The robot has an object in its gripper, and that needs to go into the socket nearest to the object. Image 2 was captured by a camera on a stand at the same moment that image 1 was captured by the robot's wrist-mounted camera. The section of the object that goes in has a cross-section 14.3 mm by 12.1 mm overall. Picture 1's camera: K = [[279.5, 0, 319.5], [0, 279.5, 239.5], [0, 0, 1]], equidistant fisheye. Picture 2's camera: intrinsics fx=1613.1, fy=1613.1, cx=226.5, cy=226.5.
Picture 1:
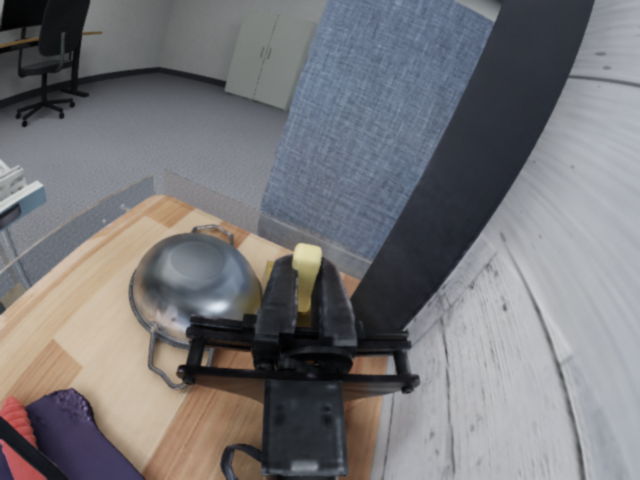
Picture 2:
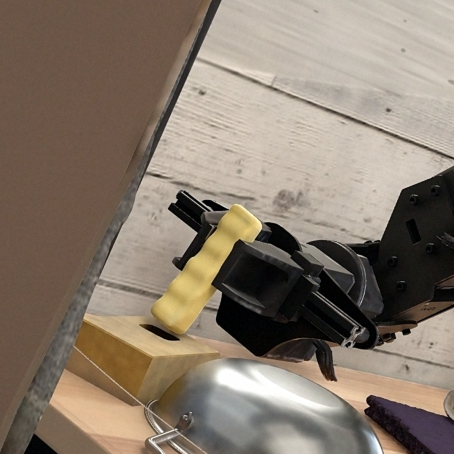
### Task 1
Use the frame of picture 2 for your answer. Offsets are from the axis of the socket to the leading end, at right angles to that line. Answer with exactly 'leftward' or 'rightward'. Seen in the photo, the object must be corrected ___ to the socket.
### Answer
leftward

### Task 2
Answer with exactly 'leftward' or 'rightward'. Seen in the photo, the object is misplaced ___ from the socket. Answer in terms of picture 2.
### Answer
rightward

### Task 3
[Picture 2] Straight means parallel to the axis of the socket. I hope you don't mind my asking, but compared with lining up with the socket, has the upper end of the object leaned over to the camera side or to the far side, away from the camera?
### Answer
Far side

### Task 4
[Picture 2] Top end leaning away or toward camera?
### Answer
away

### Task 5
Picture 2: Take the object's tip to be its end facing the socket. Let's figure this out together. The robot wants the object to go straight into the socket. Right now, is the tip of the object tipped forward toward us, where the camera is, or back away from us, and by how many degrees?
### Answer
Forward toward us, 6 degrees.

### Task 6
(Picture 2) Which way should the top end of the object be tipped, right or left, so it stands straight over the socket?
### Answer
It should be tipped left.
